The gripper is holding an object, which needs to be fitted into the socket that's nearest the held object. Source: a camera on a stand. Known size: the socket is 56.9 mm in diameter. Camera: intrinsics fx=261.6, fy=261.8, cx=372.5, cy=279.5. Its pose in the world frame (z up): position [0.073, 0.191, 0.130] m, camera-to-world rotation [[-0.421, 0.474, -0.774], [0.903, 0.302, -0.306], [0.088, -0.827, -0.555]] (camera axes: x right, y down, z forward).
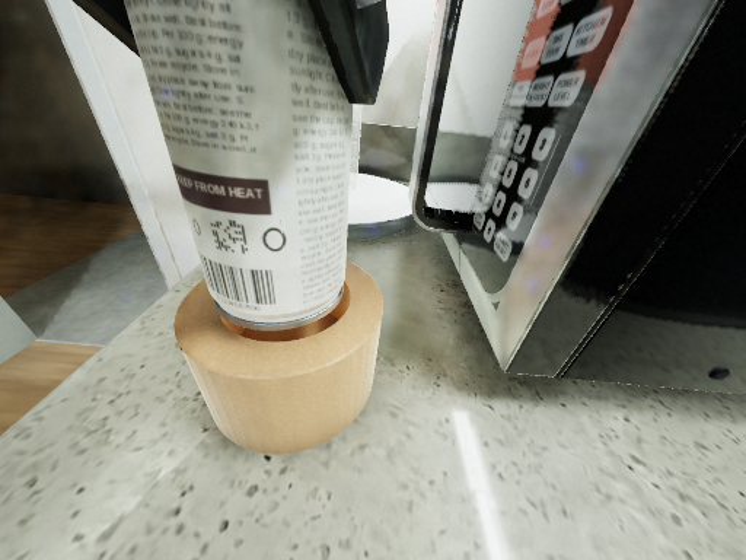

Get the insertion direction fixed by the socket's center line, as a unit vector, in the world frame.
[0.00, 0.00, -1.00]
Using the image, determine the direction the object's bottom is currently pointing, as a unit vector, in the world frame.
[0.02, 0.00, -1.00]
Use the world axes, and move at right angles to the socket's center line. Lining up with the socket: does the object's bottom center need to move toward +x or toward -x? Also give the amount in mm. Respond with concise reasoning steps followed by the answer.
Move to the right ≈ 2.1 mm, along [-0.70, 0.72, 0.00]
Move further from the camera ≈ 2.5 mm, along [-0.72, -0.70, 0.00]
x: 2.1 × -0.7 + 2.5 × -0.72 = -3.3 mm
Answer: 3.3 mm -x
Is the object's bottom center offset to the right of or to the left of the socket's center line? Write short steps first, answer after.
Bottom at (283, 289), socket at (288, 295)
Gap along the axis ≈ 5.6 mm
Pushed straight in, it lands at (284, 299)
Its miss has a component of 4.8 px to the left
Scale that way ≈ 2.32 px/mm
Offset = 4.8 / 2.32 = 2.1 mm
Answer: Left
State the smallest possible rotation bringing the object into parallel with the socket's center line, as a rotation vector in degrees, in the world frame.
[0, 1, 0]
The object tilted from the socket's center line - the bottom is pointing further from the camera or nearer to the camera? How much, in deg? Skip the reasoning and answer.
1° nearer
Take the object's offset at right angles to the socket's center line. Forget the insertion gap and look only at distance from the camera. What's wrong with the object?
Too close to the camera.
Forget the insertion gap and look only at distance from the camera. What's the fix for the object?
Move it away from the camera.
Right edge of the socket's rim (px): (348, 287)
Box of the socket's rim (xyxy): [218, 263, 350, 342]
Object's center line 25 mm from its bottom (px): (277, 236)
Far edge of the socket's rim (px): (284, 264)
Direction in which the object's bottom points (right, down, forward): [-0.10, 0.84, 0.54]
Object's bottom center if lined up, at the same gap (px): (287, 285)
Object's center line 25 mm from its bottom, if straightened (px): (276, 236)
